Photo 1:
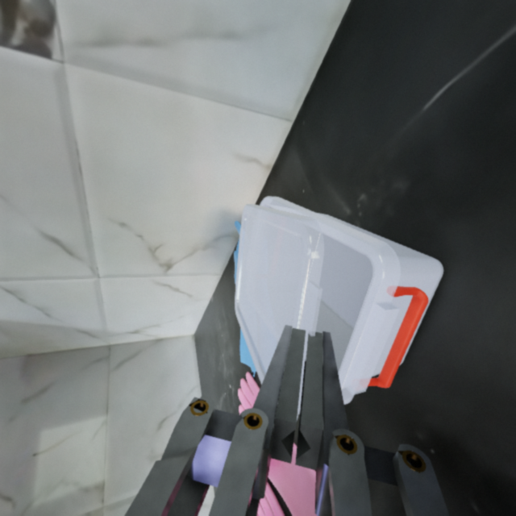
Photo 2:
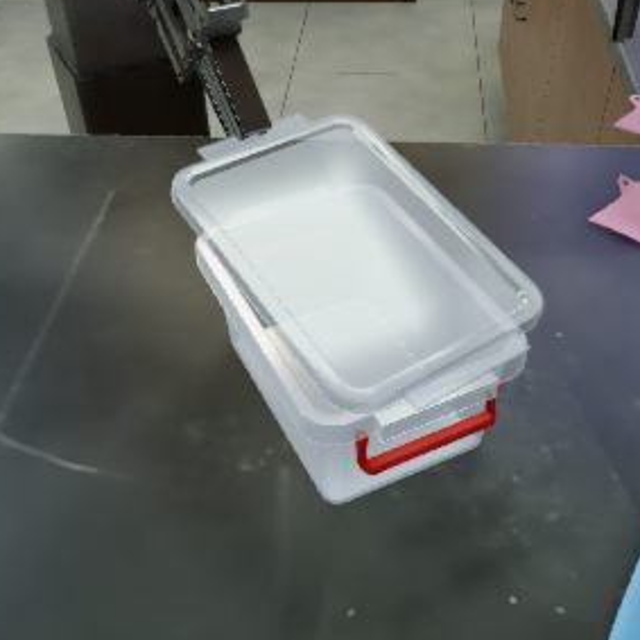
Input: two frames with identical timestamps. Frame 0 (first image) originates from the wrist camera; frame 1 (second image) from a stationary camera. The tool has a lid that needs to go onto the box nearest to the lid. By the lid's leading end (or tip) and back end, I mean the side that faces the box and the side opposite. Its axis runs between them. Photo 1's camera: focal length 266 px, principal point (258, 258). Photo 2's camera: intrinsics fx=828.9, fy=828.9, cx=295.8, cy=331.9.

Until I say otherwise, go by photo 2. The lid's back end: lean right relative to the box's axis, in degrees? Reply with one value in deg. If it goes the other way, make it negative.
7

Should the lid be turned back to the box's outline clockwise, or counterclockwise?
clockwise

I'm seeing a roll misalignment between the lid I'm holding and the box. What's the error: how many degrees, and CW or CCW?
8° CCW

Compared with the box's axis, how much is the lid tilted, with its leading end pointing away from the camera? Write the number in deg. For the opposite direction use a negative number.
8

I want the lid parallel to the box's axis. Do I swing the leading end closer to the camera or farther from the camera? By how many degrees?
Closer, 8 degrees

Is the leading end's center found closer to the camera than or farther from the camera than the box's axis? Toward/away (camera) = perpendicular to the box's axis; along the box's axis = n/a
Farther

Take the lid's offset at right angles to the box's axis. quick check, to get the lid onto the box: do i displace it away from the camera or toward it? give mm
toward the camera, 2.4 mm
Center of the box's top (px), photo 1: (288, 281)
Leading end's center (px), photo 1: (265, 285)
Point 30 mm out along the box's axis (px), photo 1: (261, 283)
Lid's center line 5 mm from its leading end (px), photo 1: (260, 285)
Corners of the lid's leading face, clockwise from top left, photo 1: (249, 203), (329, 221), (294, 441), (239, 310)
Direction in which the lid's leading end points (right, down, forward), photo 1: [0.97, 0.04, 0.26]
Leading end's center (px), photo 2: (349, 248)
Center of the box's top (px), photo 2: (348, 285)
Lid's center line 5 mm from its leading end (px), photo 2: (350, 242)
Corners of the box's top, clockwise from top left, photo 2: (182, 225), (366, 170), (552, 358), (322, 450)
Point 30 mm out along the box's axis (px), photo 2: (348, 246)
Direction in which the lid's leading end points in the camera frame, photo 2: [-0.07, 0.61, 0.79]
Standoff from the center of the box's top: 26.9 mm
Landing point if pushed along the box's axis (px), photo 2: (349, 283)
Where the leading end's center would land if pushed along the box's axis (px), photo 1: (289, 284)
